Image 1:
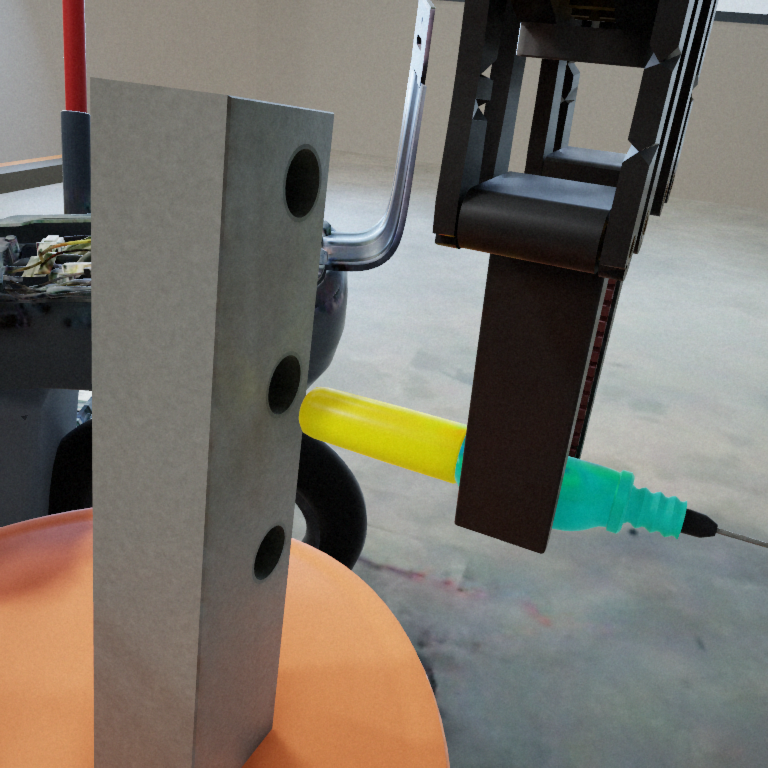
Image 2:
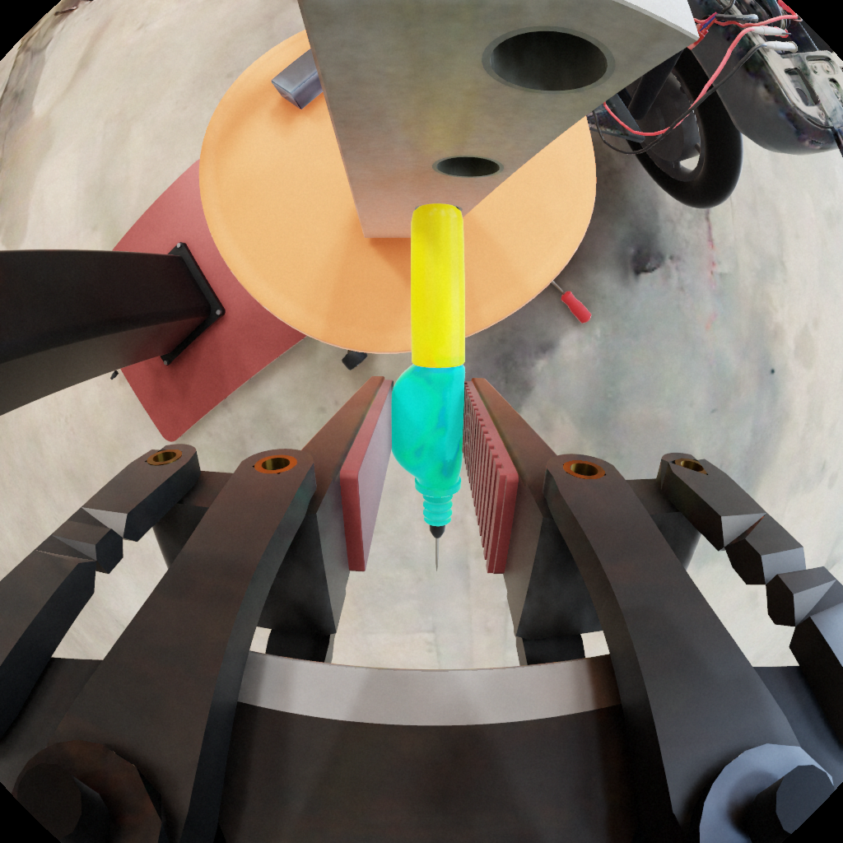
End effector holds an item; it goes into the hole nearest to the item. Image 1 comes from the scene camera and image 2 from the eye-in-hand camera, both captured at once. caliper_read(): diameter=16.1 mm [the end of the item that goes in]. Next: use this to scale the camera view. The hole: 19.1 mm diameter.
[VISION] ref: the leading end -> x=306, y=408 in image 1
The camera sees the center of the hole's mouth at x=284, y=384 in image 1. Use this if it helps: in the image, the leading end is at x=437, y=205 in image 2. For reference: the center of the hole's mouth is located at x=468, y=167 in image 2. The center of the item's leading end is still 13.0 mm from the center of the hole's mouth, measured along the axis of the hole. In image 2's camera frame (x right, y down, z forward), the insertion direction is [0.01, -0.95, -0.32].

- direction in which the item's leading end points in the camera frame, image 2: [-0.01, -0.94, -0.33]
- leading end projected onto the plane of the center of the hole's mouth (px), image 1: x=268, y=397
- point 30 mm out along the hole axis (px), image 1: x=371, y=409
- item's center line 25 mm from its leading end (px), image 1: x=383, y=431
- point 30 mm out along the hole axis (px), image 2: x=467, y=260
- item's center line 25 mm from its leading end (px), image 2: x=437, y=285
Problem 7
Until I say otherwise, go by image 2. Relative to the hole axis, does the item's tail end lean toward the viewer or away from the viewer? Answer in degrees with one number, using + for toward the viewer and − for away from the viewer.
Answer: -0.8
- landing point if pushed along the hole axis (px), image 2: x=437, y=166
